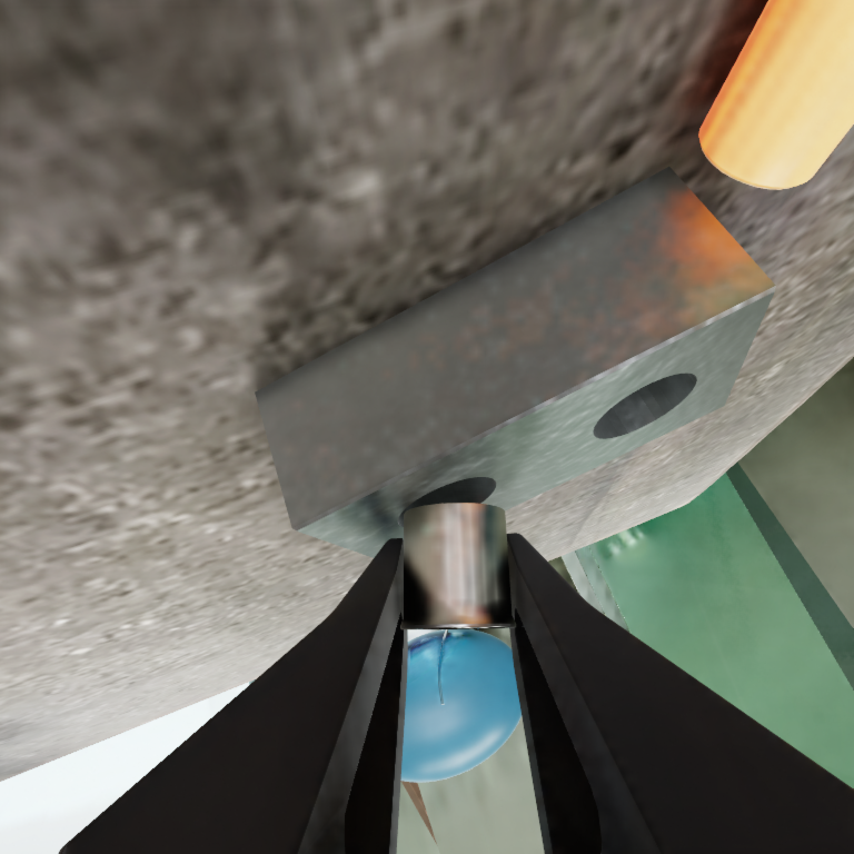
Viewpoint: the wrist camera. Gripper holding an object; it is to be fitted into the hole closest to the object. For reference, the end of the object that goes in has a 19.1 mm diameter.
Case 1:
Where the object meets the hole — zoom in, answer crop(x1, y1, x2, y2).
crop(300, 390, 610, 700)
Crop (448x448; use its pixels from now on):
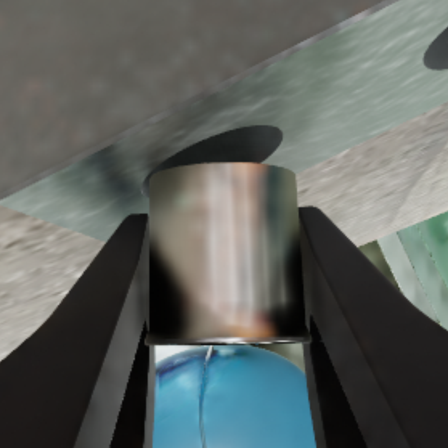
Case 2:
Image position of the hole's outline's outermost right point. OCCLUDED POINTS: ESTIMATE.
(283, 134)
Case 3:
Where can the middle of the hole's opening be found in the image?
(212, 164)
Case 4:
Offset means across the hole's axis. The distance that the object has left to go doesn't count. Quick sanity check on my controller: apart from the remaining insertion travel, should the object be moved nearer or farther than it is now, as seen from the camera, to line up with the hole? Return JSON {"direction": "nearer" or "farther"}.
{"direction": "farther"}
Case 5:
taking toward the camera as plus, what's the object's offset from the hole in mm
+4.8 mm
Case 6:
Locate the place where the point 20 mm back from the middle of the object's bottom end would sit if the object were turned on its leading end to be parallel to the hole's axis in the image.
(285, 327)
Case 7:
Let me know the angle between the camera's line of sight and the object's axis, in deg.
78 degrees
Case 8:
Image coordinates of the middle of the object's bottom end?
(222, 178)
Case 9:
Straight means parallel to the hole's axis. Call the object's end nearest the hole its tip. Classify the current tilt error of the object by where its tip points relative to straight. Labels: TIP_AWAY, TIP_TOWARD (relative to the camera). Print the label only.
TIP_TOWARD
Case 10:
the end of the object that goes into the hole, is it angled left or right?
right
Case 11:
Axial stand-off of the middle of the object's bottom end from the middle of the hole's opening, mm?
3.8 mm
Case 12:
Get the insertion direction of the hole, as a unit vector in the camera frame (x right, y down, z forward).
[-0.36, -0.82, 0.44]
